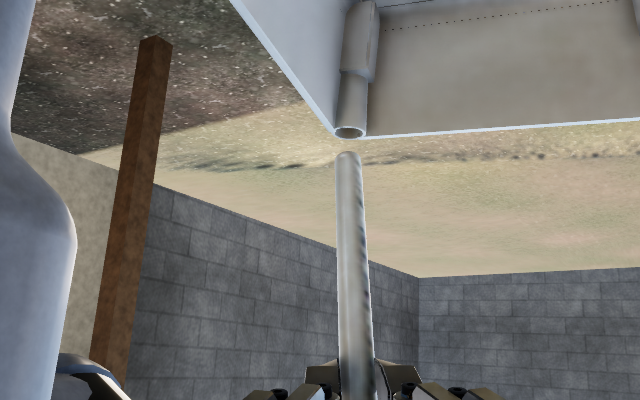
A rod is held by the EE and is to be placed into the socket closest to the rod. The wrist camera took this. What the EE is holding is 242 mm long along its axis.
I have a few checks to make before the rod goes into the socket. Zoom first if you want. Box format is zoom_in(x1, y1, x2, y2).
zoom_in(250, 70, 430, 250)
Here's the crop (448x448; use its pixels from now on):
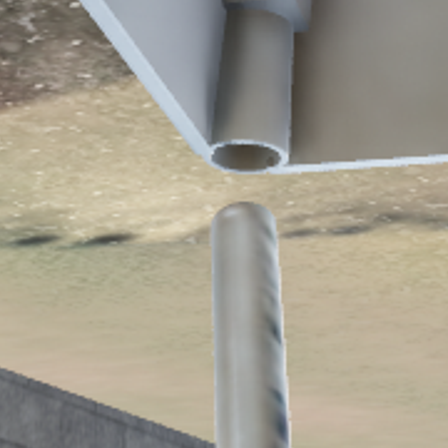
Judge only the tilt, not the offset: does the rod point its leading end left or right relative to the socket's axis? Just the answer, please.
left
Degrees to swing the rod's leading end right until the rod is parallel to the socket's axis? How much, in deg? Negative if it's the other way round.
4
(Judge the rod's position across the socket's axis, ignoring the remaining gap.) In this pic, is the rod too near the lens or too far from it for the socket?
Too far
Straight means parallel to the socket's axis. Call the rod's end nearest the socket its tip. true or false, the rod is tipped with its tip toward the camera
false
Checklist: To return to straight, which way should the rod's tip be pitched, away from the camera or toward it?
The tip should be pitched 27° toward the camera.
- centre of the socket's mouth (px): (245, 157)
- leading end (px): (243, 225)
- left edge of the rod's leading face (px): (210, 225)
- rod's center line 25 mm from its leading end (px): (247, 308)
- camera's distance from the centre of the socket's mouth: 29.6 cm
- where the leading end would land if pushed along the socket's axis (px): (245, 181)
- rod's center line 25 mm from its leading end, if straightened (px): (238, 335)
